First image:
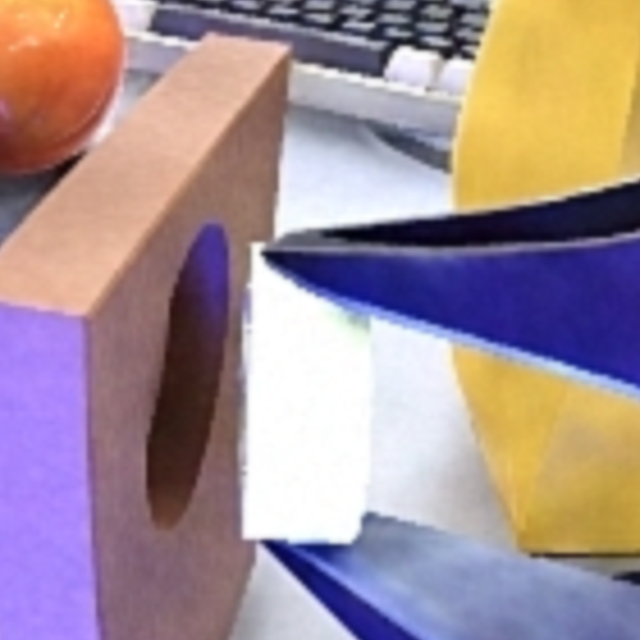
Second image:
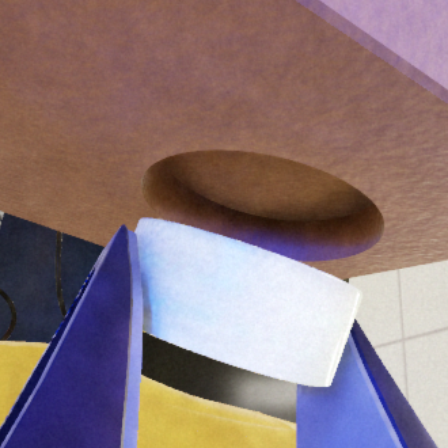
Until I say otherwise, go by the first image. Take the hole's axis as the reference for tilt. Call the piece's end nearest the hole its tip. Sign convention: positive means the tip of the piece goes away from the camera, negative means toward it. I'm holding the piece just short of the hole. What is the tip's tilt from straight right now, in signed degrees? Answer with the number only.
-12
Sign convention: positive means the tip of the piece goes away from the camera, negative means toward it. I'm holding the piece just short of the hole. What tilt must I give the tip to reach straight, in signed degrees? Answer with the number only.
12
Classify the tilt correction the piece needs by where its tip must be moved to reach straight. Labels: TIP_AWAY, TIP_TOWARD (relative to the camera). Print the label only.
TIP_AWAY
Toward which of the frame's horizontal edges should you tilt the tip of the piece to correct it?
Toward the top edge
